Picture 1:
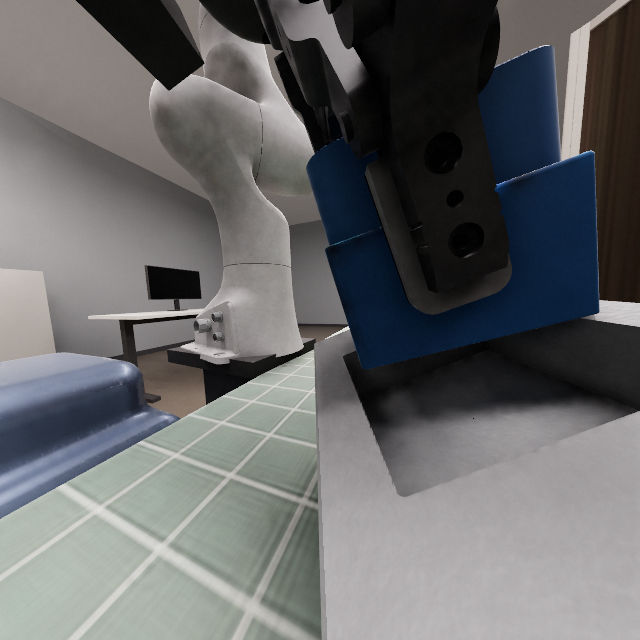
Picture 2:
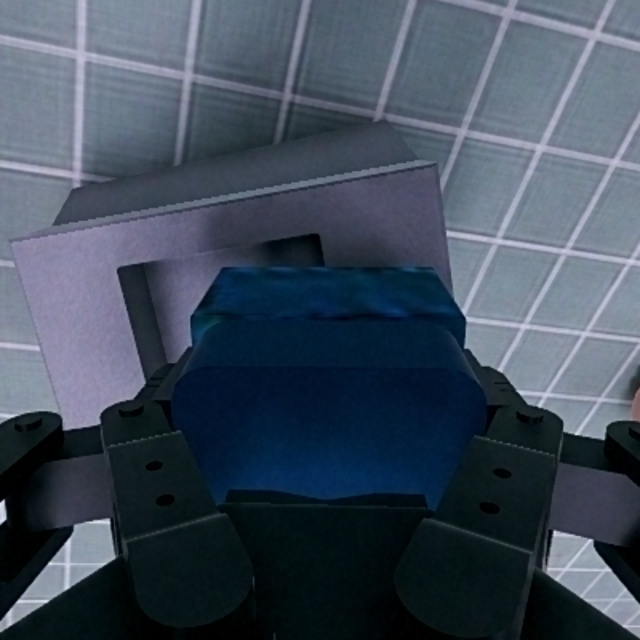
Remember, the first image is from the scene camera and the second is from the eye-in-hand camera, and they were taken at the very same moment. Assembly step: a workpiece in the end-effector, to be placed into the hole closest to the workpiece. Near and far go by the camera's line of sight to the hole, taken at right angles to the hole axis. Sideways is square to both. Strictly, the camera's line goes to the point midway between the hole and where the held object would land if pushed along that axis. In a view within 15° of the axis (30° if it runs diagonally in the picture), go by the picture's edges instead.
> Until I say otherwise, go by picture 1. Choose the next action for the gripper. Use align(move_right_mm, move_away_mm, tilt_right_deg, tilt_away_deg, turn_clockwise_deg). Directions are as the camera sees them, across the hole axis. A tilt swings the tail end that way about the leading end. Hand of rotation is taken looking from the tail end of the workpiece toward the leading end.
align(4.4, -28.2, -4, 0, -9)
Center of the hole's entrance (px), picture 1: (454, 354)
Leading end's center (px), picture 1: (428, 317)
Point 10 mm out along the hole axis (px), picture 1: (446, 325)
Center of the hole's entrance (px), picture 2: (236, 347)
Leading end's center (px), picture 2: (326, 363)
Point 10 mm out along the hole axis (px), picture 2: (232, 359)
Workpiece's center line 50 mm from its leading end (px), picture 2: (326, 467)
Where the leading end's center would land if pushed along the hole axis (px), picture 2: (326, 358)
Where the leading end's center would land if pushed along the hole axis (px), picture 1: (430, 325)
